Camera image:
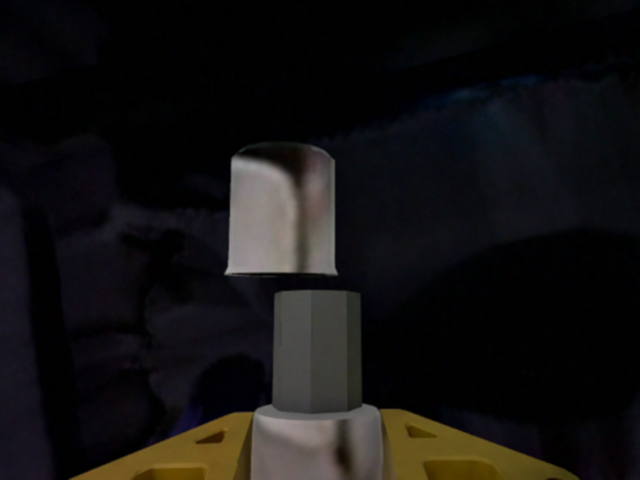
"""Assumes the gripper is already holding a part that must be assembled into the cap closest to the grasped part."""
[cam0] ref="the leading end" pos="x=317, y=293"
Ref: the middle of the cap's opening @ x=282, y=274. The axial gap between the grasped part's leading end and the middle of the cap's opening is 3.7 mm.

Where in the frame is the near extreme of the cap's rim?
x=280, y=272

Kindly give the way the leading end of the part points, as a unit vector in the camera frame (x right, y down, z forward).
[-0.01, -0.98, 0.20]

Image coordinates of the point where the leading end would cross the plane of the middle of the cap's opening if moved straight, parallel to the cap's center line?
x=317, y=274

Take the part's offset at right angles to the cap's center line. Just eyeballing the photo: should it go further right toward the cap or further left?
It should go further left.

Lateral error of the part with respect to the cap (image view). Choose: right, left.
Right

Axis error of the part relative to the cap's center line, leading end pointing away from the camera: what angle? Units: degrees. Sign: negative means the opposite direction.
5

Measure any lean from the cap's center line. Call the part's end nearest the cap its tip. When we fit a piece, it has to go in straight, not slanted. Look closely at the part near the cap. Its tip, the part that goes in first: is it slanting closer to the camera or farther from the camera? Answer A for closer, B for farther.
B

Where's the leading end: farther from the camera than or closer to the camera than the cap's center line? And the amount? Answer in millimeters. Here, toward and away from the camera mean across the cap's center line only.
Hard to tell from this view: somewhere between 13.0 mm closer and 3.0 mm farther. I'd look again from closer, or from another side.

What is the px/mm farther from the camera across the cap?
0.3
